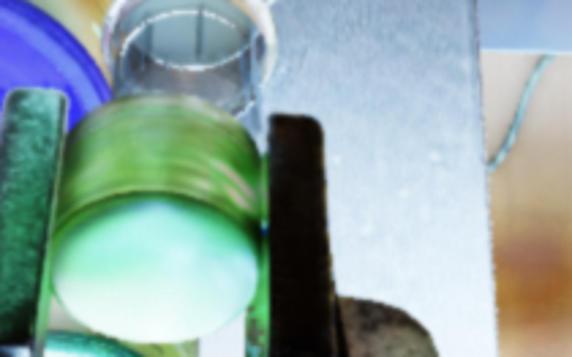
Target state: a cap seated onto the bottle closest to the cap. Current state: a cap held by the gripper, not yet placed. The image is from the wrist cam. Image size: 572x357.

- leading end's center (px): (160, 169)
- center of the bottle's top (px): (186, 119)
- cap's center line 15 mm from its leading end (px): (154, 256)
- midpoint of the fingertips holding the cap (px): (161, 152)
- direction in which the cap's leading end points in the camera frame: [-0.01, -0.60, 0.80]
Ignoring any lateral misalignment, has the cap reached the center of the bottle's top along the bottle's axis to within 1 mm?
no
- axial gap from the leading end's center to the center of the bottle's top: 11.0 mm
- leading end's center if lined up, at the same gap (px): (184, 170)
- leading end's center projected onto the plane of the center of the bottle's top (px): (163, 118)
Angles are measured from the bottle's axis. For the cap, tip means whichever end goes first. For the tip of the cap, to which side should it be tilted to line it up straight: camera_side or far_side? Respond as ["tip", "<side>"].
["tip", "far_side"]
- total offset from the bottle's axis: 3.0 mm
